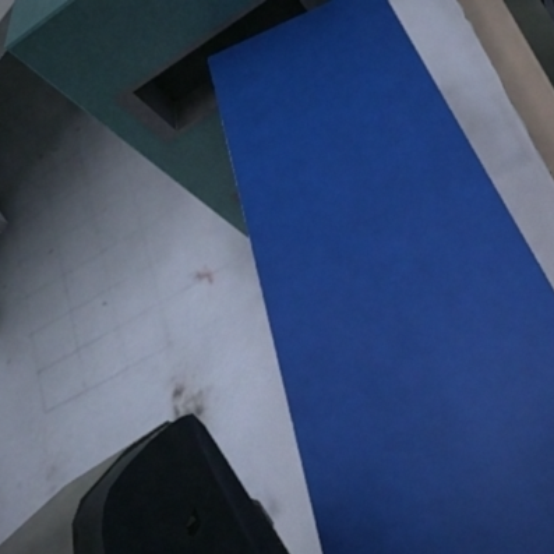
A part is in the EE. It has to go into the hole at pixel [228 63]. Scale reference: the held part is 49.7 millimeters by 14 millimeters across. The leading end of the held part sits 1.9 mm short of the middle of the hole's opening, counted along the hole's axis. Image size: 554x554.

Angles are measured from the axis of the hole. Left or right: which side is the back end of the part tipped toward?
Right
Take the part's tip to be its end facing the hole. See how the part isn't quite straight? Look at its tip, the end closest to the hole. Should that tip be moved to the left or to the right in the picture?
Right
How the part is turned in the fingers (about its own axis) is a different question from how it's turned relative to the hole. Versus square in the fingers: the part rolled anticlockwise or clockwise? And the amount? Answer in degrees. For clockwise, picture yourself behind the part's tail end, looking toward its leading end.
8° clockwise
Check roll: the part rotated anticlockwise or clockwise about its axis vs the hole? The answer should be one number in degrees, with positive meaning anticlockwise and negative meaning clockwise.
-11
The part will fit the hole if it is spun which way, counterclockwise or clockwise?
counterclockwise
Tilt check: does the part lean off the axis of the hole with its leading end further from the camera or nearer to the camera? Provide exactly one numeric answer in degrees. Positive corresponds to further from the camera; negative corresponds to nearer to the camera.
-1
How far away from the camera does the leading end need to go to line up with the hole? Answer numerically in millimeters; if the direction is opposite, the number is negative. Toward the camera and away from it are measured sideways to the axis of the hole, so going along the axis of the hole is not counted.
4.4
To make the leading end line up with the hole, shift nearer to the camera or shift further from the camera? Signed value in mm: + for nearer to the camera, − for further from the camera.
-4.4
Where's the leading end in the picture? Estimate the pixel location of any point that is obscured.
[302, 40]
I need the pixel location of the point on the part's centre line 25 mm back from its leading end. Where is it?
[323, 94]
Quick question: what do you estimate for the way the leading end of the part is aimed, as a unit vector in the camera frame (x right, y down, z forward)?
[-0.32, -0.76, 0.57]
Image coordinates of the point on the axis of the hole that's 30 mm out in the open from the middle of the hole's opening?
[239, 130]
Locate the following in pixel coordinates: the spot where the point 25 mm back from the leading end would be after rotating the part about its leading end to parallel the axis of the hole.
[317, 93]
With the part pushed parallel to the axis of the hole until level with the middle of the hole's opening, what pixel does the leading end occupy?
[300, 36]
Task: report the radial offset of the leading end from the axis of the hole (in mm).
21.3
